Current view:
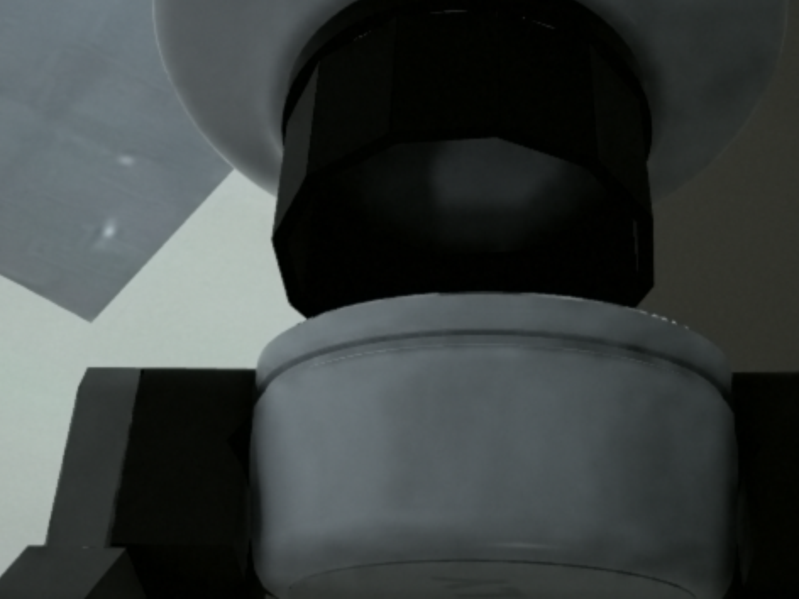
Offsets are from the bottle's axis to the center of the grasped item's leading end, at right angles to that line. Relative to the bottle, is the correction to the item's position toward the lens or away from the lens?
Toward the lens

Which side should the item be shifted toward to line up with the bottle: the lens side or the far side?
the lens side

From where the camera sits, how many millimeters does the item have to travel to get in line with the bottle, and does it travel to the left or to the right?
2.5 mm, to the left

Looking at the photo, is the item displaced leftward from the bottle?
No

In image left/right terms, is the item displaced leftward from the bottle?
No

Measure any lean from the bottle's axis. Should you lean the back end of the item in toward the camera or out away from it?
toward

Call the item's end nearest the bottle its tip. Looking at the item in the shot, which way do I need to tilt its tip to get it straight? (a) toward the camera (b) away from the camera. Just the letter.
b

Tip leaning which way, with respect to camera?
Toward the camera.
